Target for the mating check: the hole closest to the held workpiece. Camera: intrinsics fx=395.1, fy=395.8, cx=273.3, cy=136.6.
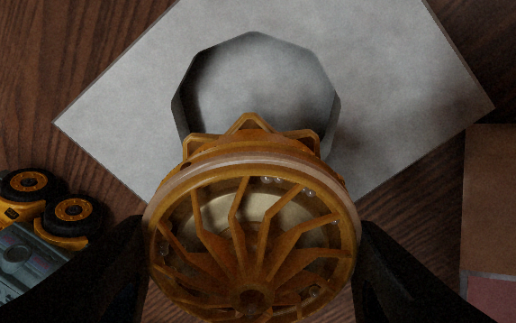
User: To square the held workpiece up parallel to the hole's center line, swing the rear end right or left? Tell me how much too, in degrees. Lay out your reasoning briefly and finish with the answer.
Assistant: Leading end at x=253, y=194
30 mm back along its center line: x=250, y=276
If it were straight, that would be at x=248, y=271
The difference has a component of 2.0 px right
At about 4.68 px/mm, that's 2.0 / 4.68 = 0.4 mm
Its rear end leans asin(0.4 / 30) = 1° that way, so its leading end points left
Answer: 1° left
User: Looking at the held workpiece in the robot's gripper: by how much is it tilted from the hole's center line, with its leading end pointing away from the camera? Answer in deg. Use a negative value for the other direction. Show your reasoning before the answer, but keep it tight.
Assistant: Leading end at x=253, y=194
30 mm back along its center line: x=250, y=276
If it were straight, that would be at x=248, y=271
The difference has a component of 4.9 px away from the camera
At about 3.6 px/mm, that's 4.9 / 3.6 = 1.4 mm
Its rear end leans asin(1.4 / 30) = 3° that way, so its leading end points toward the camera
Answer: -3
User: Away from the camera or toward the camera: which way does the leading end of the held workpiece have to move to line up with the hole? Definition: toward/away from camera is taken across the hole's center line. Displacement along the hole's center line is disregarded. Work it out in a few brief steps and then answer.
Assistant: Leading end at x=253, y=194, hole at x=256, y=118
Gap along the axis ≈ 17.3 mm
Pushed straight in, it lands at x=255, y=165
Its miss has a component of 47.2 px away from the camera
Scale that way ≈ 2.89 px/mm
Offset = 47.2 / 2.89 = 16.3 mm
Answer: toward
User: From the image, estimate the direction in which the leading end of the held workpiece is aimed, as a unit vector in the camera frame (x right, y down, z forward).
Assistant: [-0.02, -0.45, 0.89]
